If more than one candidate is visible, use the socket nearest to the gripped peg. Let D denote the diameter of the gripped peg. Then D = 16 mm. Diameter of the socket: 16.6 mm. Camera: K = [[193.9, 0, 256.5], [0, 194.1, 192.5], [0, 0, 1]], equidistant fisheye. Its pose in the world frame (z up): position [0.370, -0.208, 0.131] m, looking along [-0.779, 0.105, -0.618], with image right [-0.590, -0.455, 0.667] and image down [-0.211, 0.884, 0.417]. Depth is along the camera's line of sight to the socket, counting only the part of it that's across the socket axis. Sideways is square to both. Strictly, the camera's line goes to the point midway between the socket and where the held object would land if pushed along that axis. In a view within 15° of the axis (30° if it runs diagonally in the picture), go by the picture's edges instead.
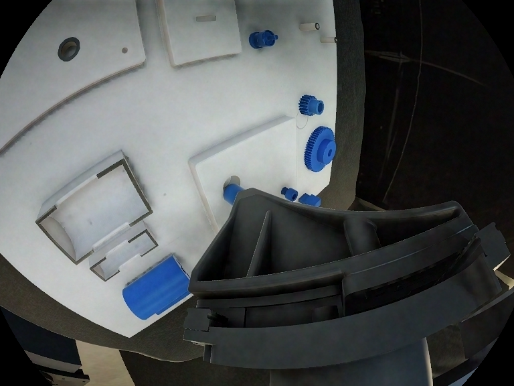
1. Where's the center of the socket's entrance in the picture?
[232, 185]
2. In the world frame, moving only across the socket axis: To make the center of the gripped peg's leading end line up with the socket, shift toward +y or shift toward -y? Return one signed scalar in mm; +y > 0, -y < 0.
-5.0
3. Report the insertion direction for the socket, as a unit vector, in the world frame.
[0.00, 0.00, -1.00]
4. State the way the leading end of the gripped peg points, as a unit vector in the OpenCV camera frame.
[-0.57, -0.33, 0.75]
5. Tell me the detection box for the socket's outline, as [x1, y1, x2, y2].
[223, 175, 240, 195]
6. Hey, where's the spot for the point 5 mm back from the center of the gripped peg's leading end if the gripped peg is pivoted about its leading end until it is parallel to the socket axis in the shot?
[235, 195]
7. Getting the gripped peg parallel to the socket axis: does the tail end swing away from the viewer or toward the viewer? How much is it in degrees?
10.7° away
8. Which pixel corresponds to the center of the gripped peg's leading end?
[232, 193]
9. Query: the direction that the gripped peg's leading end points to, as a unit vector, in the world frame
[-0.18, 0.05, -0.98]
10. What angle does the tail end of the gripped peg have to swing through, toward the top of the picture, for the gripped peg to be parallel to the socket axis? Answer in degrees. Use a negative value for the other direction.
-0.8
